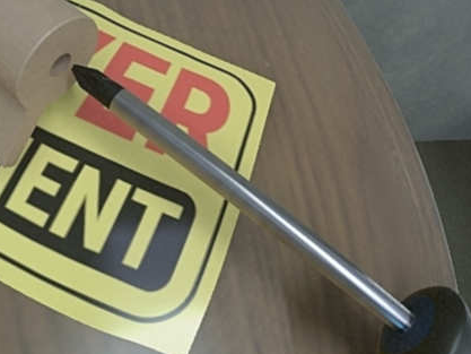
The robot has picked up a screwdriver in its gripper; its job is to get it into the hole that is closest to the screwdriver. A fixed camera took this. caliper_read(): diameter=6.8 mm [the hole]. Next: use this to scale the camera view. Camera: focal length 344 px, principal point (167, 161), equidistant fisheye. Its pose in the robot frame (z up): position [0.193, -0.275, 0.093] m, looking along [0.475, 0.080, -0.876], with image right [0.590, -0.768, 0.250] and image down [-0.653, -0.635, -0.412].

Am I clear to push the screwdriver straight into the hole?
Not yet. Swing the screwdriver's tail end 2.0° down in the image and 2.7° farther from the camera, pivoting on its leading end. Move the screwdriver 1.6 mm down in the image and 0.8 mm closer to the camera. Then slide it straight in.

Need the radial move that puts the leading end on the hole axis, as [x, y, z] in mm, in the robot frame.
[-1.8, 0.0, -0.1]

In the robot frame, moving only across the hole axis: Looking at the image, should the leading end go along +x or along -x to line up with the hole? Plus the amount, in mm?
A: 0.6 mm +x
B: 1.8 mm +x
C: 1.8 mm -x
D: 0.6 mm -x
C

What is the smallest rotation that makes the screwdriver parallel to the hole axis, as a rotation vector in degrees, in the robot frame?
[3, 0, 0]

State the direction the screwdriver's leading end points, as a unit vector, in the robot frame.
[-0.01, 1.00, -0.06]

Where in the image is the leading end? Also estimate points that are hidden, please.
(73, 66)

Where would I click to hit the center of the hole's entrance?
(60, 65)

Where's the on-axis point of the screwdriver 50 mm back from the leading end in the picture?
(252, 202)

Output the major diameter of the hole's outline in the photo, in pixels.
29 px

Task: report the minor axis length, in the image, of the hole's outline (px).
13 px

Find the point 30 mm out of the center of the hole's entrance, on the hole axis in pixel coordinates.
(159, 146)

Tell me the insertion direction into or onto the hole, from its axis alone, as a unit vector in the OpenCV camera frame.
[-0.77, -0.64, 0.08]

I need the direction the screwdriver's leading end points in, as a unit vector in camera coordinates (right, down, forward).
[-0.79, -0.61, 0.13]

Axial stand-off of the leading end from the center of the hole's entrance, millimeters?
2.5 mm

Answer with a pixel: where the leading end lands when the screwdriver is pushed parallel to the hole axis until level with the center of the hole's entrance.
(66, 61)

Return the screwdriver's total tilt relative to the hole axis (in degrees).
3.4°
